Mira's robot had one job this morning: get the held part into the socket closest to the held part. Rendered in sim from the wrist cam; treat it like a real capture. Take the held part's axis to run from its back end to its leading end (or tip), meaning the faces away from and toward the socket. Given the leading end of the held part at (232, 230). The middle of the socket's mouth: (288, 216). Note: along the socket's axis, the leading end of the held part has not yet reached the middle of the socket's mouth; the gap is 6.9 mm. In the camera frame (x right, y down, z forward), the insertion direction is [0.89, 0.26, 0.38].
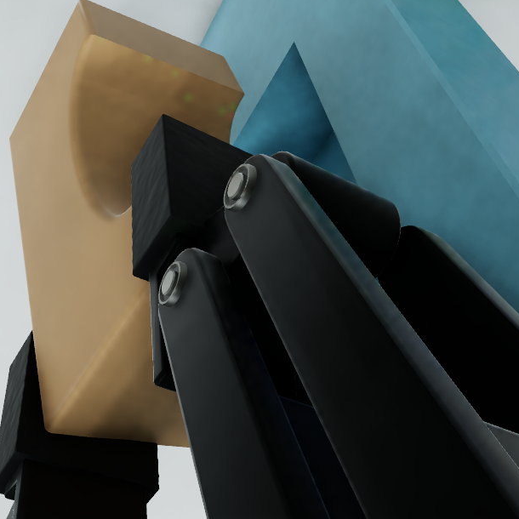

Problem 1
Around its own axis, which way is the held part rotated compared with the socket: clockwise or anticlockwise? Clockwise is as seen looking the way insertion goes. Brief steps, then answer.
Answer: Across its leading end, its midline runs from (186, 293) to (283, 160)
Matched to the socket, that would run from (185, 290) to (285, 163)
So it's rolled about 2° anticlockwise
Answer: Anticlockwise
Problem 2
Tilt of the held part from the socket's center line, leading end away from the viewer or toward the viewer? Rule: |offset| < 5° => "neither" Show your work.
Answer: If it were straight, the held part would be seen about 66° from end-on
It's seen about 57° from end-on
Its back end leans 66 - 57 = 9° toward the viewer, so its leading end points away from the viewer
Answer: Away
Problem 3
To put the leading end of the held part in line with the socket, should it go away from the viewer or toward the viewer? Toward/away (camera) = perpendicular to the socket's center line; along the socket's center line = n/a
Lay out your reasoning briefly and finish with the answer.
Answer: Leading end at (232, 230), socket at (288, 216)
Gap along the axis ≈ 6.9 mm
Pushed straight in, it lands at (270, 240)
Its miss has a component of 10.6 px away from the viewer
Scale that way ≈ 2.96 px/mm
Offset = 10.6 / 2.96 = 3.6 mm
Answer: Toward
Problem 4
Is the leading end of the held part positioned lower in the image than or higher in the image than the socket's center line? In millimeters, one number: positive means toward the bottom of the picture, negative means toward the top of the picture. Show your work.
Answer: Leading end at (232, 230), socket at (288, 216)
Gap along the axis ≈ 6.9 mm
Pushed straight in, it lands at (270, 240)
Its miss has a component of 28.7 px toward the bottom of the picture
Scale that way ≈ 6.35 px/mm
Offset = 28.7 / 6.35 = 4.5 mm
Answer: 4.5
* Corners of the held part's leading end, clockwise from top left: (227, 57), (366, 311), (238, 451), (149, 180)
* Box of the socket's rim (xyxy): [218, 41, 407, 440]
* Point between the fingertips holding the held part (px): (142, 281)
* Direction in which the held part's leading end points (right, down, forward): [0.82, 0.24, 0.52]
